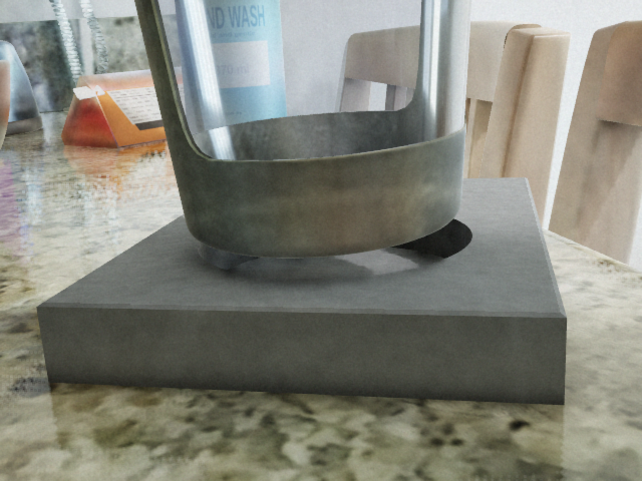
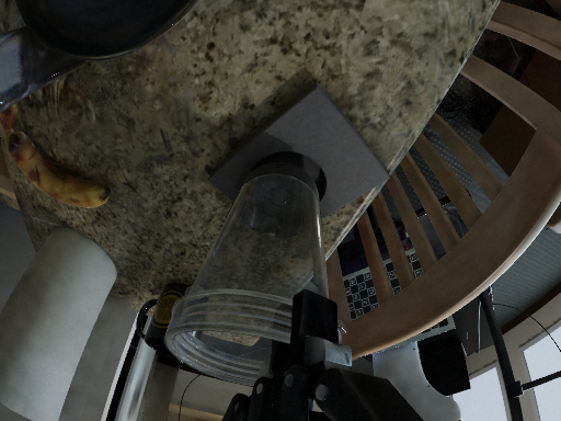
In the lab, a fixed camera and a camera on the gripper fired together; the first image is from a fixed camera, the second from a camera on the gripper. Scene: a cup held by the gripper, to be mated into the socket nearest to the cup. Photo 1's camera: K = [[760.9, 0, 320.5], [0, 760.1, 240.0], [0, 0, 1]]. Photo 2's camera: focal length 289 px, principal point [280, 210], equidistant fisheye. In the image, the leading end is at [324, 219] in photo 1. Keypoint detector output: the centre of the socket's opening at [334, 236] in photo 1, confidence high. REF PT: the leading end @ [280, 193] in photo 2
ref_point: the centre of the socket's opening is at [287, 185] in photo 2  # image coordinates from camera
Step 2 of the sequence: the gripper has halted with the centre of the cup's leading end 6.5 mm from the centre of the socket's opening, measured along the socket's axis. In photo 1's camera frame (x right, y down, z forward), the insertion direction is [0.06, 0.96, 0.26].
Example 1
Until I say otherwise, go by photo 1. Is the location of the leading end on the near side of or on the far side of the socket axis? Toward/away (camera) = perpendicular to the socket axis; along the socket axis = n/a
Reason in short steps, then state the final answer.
Photo 1: leading end at [324, 219], socket at [334, 236]
Photo 2: leading end at [280, 193], socket at [287, 185]
Let g be the gap along the axis, d the offset away from photo 1's camera, and s the offset to the right in photo 1
s ≈ -2.4 mm
In photo 1 it looks 4.5 mm out along the axis: 0.97 g + 0.26 d = 4.5
In photo 2 it looks 7.5 mm out along the axis: 0.58 g - 0.69 d + 0.42 s = 7.5
Solving: g = 6.5 mm, d = -6.9 mm
Answer: near side
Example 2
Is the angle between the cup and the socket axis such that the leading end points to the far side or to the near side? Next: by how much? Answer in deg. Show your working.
If it were straight, the cup would be seen about 76° from end-on
It's seen about 75° from end-on
Its back end leans 76 - 75 = 1° to the near side, so its leading end points to the far side
Answer: 1° to the far side
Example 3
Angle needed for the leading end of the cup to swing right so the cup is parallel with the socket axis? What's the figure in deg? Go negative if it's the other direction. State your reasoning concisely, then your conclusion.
Leading end at [324, 219]
50 mm back along its center line: [307, 15]
If it were straight, that would be at [312, 14]
The difference has a component of 5.2 px left
At about 4.22 px/mm, that's 5.2 / 4.22 = 1.2 mm
Its back end leans asin(1.2 / 50) = 1° that way, so its leading end points right
Answer: -1
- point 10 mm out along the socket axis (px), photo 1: [332, 199]
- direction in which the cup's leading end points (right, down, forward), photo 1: [0.08, 0.95, 0.29]
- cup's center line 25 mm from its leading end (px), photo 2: [277, 210]
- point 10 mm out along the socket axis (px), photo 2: [286, 192]
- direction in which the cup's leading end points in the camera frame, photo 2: [0.11, -0.65, 0.75]
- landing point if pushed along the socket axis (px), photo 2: [281, 188]
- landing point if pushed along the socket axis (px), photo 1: [325, 243]
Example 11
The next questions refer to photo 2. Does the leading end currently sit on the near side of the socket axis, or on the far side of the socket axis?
far side
